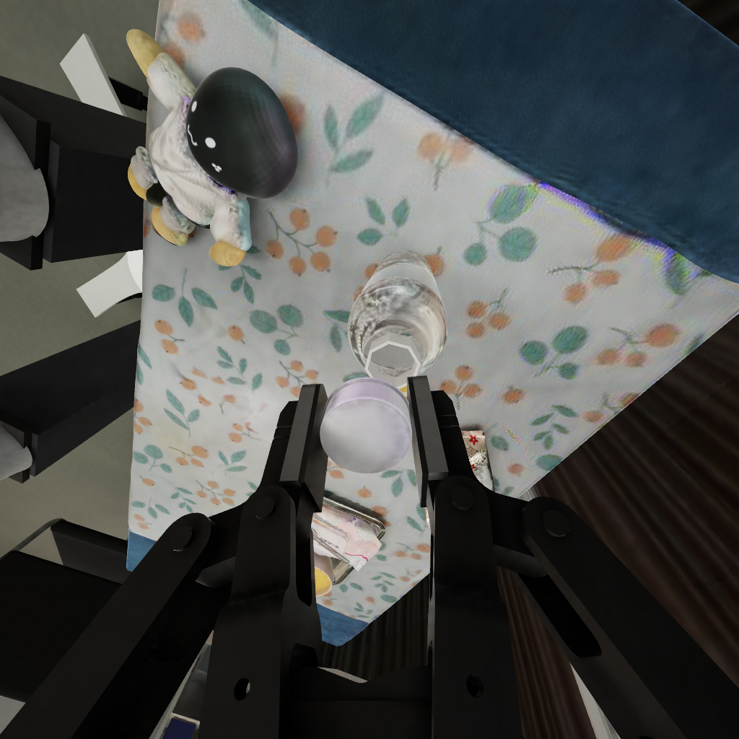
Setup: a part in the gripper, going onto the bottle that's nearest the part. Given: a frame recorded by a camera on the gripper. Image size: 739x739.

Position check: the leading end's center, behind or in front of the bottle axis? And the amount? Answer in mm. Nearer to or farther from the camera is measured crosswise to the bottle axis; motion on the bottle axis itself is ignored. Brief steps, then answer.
Leading end at (367, 416), bottle at (392, 366)
Gap along the axis ≈ 35.2 mm
Pushed straight on, it lands at (377, 370)
Its miss has a component of 5.7 px away from the viewer
Scale that way ≈ 1.9 px/mm
Offset = 5.7 / 1.9 = 3.0 mm
Final answer: Behind, 3.0 mm

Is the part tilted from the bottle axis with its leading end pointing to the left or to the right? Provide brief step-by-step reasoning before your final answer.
Leading end at (367, 416)
10 mm back along its center line: (366, 432)
If it were straight, that would be at (363, 434)
The difference has a component of 2.5 px to the right
At about 3.01 px/mm, that's 2.5 / 3.01 = 0.8 mm
Its tail end leans asin(0.8 / 10) = 5° that way, so its leading end points to the left
Final answer: Left
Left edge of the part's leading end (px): (324, 410)
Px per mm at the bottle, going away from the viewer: 1.9
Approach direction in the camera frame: [0.13, -0.47, 0.87]
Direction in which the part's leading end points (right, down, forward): [0.03, -0.40, 0.92]
